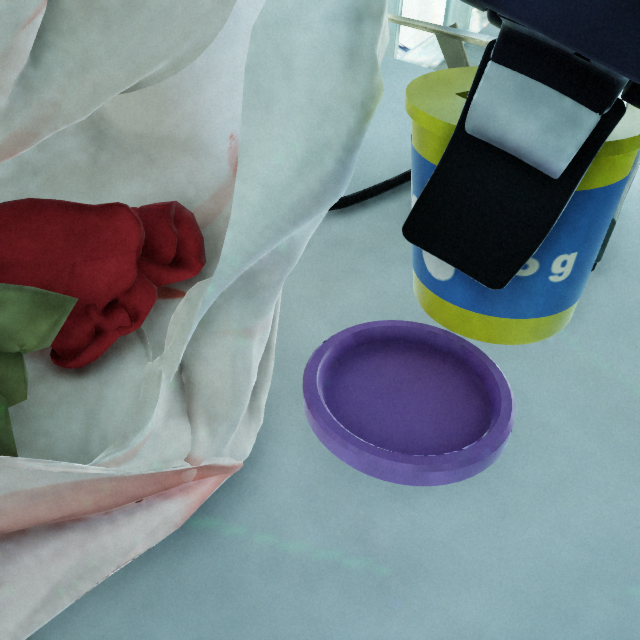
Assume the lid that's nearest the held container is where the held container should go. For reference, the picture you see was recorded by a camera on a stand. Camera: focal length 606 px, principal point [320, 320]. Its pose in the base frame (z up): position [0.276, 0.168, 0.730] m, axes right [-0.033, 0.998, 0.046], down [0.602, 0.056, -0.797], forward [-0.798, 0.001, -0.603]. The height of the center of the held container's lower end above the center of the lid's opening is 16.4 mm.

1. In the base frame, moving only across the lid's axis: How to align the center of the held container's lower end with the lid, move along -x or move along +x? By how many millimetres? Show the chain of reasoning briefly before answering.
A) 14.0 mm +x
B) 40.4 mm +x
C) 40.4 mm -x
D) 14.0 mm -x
Move right ≈ -14.4 mm, along [0.27, 0.96, 0.00]
Move farther from the camera ≈ -18.6 mm, along [-0.96, 0.27, 0.00]
x: -14.4 × 0.27 + -18.6 × -0.96 = 14.0 mm
Answer: A
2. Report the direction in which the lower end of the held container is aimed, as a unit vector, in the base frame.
[0.01, 0.03, -1.00]
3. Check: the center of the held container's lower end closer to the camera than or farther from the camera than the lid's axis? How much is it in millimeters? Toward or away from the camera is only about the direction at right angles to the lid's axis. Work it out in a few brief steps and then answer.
Lower end at [490, 297], lid at [408, 382]
Gap along the axis ≈ 16.4 mm
Pushed straight in, it lands at [476, 349]
Its miss has a component of 47.9 px farther from the camera
Scale that way ≈ 2.57 px/mm
Offset = 47.9 / 2.57 = 18.6 mm
Answer: 18.6 mm farther
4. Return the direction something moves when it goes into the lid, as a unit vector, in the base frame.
[0.00, 0.00, -1.00]
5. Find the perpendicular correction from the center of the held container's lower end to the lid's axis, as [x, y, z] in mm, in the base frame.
[14.1, -18.9, 0.0]
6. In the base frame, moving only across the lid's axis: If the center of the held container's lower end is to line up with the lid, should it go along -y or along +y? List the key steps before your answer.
Move right ≈ -14.4 mm, along [0.27, 0.96, 0.00]
Move farther from the camera ≈ -18.6 mm, along [-0.96, 0.27, 0.00]
y: -14.4 × 0.96 + -18.6 × 0.27 = -18.8 mm
Answer: -y
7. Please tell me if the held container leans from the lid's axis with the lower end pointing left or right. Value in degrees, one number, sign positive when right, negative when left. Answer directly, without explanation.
2
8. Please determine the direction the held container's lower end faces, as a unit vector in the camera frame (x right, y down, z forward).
[-0.02, 0.80, 0.60]
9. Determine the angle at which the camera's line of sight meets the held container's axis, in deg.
57
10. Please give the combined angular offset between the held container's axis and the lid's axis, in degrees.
2
